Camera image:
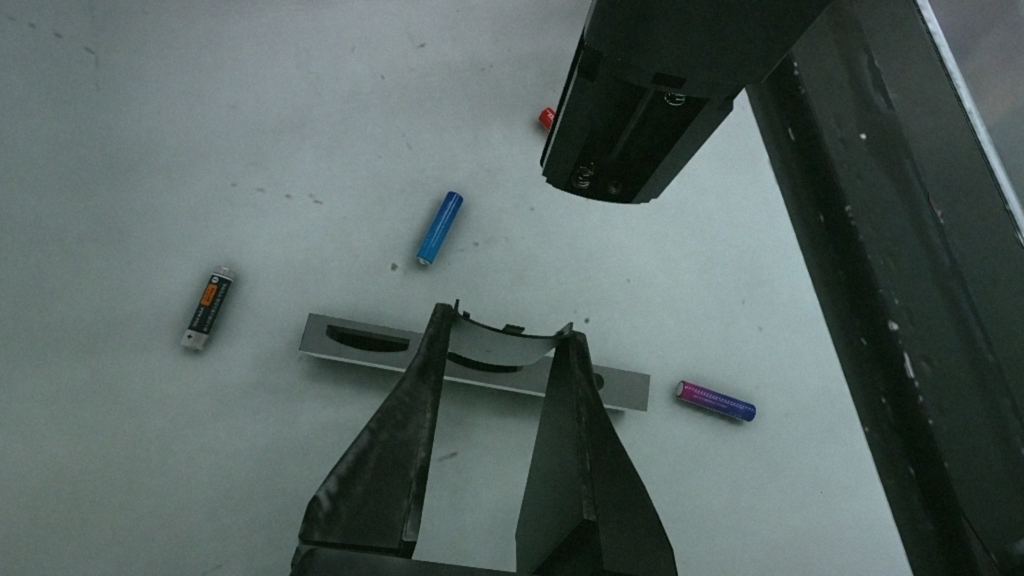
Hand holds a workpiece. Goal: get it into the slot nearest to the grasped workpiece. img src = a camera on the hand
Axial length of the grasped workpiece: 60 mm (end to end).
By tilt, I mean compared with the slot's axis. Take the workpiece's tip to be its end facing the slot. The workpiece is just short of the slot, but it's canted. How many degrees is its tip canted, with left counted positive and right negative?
+3°
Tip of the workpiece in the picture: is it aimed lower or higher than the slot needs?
lower
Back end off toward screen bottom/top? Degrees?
Toward screen top, 5°
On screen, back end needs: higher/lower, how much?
Lower, 5°
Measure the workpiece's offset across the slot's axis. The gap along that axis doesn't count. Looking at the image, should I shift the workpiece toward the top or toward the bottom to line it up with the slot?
Shift it toward the bottom of the image.
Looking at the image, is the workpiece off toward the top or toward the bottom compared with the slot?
It's off toward the top of the image.
